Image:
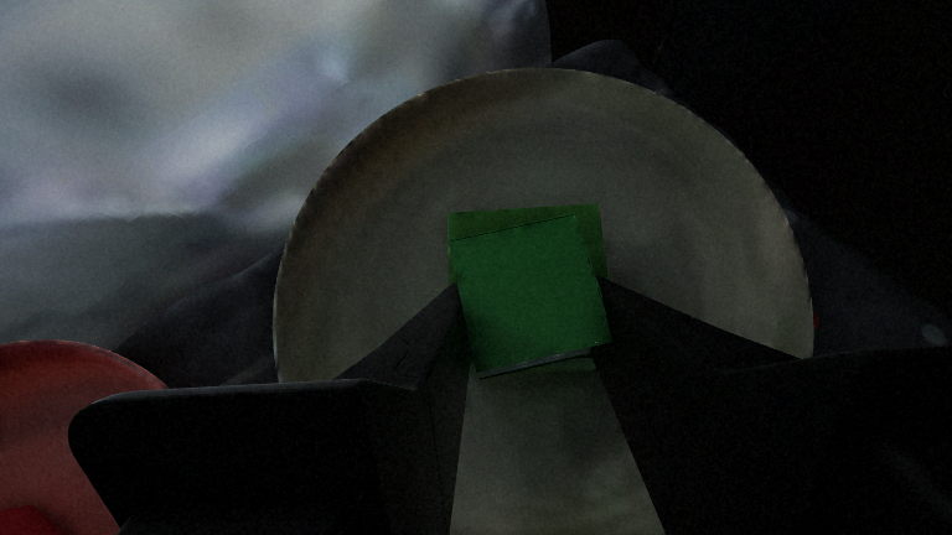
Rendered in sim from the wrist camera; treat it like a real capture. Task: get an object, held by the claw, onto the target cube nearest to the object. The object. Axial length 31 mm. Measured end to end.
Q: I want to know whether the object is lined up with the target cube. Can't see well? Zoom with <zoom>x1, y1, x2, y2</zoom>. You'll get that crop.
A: <zoom>320, 115, 740, 535</zoom>
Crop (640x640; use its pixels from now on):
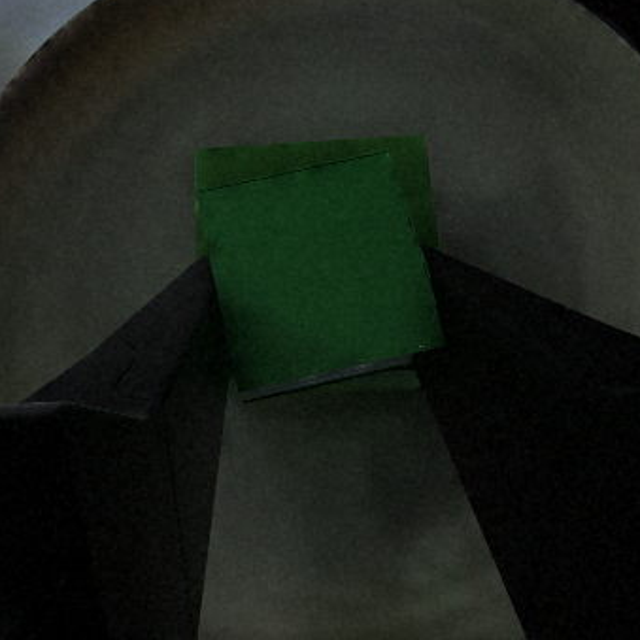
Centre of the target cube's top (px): [315, 249]
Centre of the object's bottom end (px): [304, 305]
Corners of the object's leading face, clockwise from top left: [209, 247], [360, 214], [406, 366], [243, 404]
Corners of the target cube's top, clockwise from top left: [195, 147], [425, 132], [456, 369], [195, 377]
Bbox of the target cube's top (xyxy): [195, 132, 456, 377]
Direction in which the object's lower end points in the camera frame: [0.03, 0.31, 0.95]
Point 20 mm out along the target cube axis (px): [317, 215]
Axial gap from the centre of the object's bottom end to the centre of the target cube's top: 4 mm
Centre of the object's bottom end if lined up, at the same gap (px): [315, 244]
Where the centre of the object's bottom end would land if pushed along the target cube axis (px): [304, 309]
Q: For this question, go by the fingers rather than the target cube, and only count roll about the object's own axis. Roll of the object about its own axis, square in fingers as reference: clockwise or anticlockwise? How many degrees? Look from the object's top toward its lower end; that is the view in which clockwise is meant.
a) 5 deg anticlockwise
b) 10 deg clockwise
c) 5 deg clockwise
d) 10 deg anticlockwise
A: d
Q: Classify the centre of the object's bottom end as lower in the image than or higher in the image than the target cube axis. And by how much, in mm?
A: 12 mm lower
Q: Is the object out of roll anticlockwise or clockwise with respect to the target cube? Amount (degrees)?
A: 11 deg anticlockwise
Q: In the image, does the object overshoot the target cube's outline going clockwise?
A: No.
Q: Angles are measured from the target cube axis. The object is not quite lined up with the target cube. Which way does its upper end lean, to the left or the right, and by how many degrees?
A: To the right, 4°
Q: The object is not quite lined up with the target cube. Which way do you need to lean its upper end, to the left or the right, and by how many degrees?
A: To the left, 4°
